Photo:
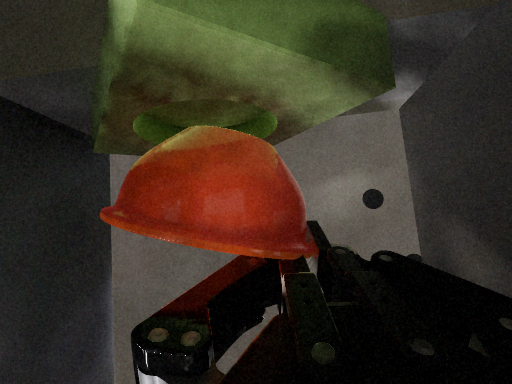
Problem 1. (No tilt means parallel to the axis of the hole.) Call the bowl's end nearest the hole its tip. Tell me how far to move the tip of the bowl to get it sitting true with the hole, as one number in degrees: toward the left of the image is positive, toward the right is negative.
15°

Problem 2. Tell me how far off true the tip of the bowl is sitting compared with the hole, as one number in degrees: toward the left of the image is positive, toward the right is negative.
-15°

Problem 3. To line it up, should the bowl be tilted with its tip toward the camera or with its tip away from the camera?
Tilt it 5° with its tip away from the camera.

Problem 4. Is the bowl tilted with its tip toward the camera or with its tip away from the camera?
It's tilted 5° with its tip toward the camera.

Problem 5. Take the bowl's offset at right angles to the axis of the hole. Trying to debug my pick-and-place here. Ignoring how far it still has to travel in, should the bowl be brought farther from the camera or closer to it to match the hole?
Farther

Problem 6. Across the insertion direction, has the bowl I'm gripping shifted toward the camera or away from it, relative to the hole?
It has shifted toward the camera.

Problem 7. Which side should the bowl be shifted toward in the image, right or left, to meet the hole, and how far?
Left, 12 mm

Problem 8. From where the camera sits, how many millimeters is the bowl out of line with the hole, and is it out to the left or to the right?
12 mm, to the right
